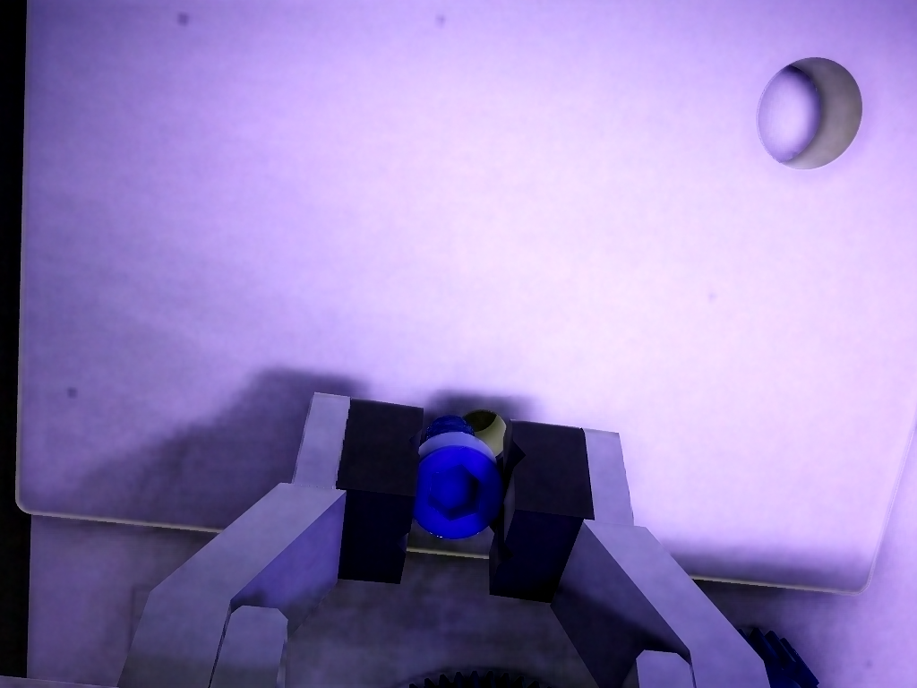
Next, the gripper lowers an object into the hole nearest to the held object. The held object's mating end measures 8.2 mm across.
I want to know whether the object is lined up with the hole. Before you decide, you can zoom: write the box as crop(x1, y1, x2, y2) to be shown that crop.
crop(350, 390, 550, 590)
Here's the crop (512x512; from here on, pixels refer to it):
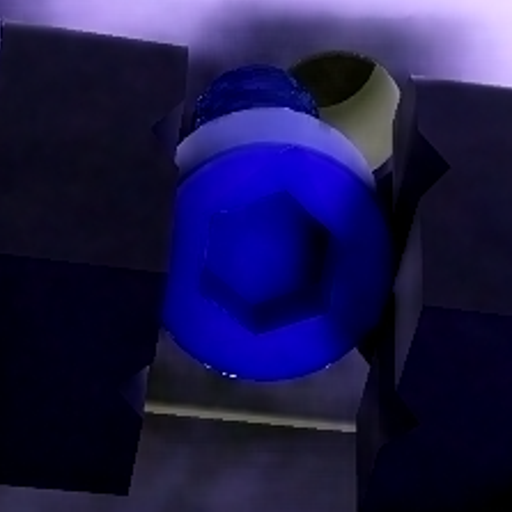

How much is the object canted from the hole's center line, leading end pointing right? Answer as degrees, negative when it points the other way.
0

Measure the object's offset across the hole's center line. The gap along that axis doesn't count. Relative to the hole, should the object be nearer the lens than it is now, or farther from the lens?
Farther

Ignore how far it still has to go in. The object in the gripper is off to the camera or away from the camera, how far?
To the camera, 2 mm.

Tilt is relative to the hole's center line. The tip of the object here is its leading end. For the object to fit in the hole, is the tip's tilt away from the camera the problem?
Yes

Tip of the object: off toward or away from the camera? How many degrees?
Away, 7°

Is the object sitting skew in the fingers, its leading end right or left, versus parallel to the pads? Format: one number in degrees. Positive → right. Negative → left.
+1
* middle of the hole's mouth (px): [335, 118]
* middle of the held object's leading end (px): [256, 127]
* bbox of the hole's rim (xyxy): [266, 53, 403, 182]
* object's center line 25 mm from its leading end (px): [271, 241]
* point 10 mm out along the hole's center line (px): [350, 176]
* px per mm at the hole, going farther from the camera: 14.2
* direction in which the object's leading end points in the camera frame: [-0.04, -0.13, 0.99]
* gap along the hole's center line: 3 mm
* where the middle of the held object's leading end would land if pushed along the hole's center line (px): [252, 109]
